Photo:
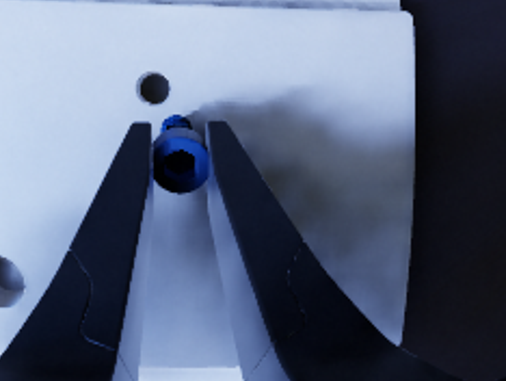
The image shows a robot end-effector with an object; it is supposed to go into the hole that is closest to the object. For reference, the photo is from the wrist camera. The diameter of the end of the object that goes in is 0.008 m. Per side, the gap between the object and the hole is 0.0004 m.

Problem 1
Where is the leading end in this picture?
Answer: (176, 129)
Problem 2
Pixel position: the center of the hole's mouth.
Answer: (153, 88)
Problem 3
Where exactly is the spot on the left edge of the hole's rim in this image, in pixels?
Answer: (136, 87)
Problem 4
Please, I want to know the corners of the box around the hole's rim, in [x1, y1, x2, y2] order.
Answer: [136, 71, 170, 105]
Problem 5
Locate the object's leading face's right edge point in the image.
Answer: (192, 129)
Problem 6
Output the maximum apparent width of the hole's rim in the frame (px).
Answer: 34 px
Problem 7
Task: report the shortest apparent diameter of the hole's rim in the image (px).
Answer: 33 px
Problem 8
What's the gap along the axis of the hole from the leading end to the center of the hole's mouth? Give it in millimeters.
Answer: Unclear from nearly end-on: probably 0 to 10 mm. A side view would help.
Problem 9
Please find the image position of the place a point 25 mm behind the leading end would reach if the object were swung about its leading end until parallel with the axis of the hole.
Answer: (176, 137)
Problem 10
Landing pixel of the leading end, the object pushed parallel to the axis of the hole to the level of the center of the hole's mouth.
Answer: (176, 128)
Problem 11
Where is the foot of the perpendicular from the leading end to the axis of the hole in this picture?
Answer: (152, 88)
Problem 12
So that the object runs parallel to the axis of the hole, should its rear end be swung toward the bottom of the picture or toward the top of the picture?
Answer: Up
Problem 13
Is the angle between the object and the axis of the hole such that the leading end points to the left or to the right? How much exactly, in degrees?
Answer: Left, 1°
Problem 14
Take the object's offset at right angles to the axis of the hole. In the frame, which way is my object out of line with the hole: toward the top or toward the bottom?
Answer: bottom
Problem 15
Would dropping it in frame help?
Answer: No
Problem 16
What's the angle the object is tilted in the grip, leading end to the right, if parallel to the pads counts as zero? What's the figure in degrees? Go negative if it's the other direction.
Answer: 0
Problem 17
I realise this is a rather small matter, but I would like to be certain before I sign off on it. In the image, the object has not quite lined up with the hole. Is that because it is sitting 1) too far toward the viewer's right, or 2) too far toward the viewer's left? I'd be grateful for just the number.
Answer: 1
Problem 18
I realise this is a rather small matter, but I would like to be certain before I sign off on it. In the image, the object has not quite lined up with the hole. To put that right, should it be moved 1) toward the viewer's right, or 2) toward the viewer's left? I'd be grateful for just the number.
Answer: 2
